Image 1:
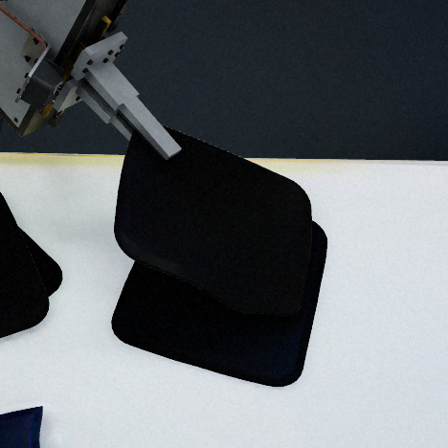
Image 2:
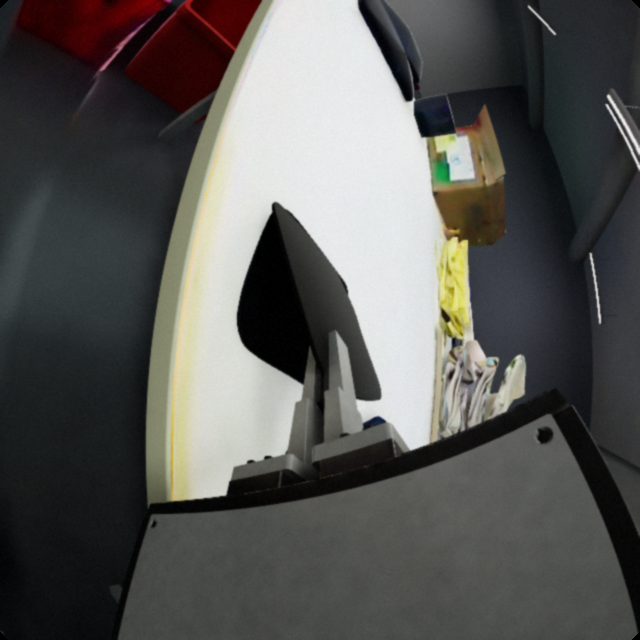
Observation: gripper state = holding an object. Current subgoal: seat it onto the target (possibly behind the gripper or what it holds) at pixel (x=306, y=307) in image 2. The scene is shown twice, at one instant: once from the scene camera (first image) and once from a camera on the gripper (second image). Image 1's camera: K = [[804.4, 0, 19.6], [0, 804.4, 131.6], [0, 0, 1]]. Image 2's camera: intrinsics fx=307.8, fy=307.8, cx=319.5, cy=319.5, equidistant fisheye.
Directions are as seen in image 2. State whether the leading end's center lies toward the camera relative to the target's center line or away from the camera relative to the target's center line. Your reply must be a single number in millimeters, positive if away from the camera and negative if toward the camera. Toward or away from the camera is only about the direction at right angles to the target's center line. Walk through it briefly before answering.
Image 2: leading end at x=332, y=308, target at x=306, y=307
Image 1: leading end at x=215, y=218, target at x=223, y=276
Let g be the gap along the axis, d the offset away from image 2's camera, and s the offset downward in image 2
s ≈ 1.6 mm
In image 2 it looks 17.0 mm out along the axis: 0.84 g + 0.54 d = 17.0
In image 1 it looks 34.5 mm out along the axis: 0.62 g - 0.72 d - 0.3 s = 34.5
Solving: g = 33.1 mm, d = -20.1 mm
Answer: -20.1
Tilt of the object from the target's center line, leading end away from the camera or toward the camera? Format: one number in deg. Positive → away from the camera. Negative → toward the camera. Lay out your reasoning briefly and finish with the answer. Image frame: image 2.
If it were straight, the object would be seen about 62° from end-on
It's seen about 76° from end-on
Its rear end leans 76 - 62 = 14° away from the camera, so its leading end points toward the camera
Answer: -14
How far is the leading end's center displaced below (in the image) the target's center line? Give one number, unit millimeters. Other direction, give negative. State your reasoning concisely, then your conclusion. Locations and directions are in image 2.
Leading end at x=332, y=308, target at x=306, y=307
Gap along the axis ≈ 33.0 mm
Pushed straight on, it lands at x=292, y=310
Its miss has a component of 2.1 px down in the image
Scale that way ≈ 1.31 px/mm
Offset = 2.1 / 1.31 = 1.6 mm
Answer: 1.6
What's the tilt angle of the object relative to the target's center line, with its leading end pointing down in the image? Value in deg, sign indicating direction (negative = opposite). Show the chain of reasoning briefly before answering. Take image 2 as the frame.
Leading end at x=332, y=308
10 mm back along its center line: x=344, y=301
If it were straight, that would be at x=345, y=307
The difference has a component of 5.7 px up in the image
At about 1.49 px/mm, that's 5.7 / 1.49 = 3.8 mm
Its rear end leans asin(3.8 / 10) = 22° that way, so its leading end points down in the image
Answer: 22
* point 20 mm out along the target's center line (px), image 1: x=226, y=256
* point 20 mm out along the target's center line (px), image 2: x=329, y=305
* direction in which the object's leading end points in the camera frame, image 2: [-0.86, 0.42, 0.29]
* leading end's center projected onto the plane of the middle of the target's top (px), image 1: x=212, y=252
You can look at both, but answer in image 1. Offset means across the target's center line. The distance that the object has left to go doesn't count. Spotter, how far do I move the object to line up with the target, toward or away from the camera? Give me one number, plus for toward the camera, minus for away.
+18.0 mm
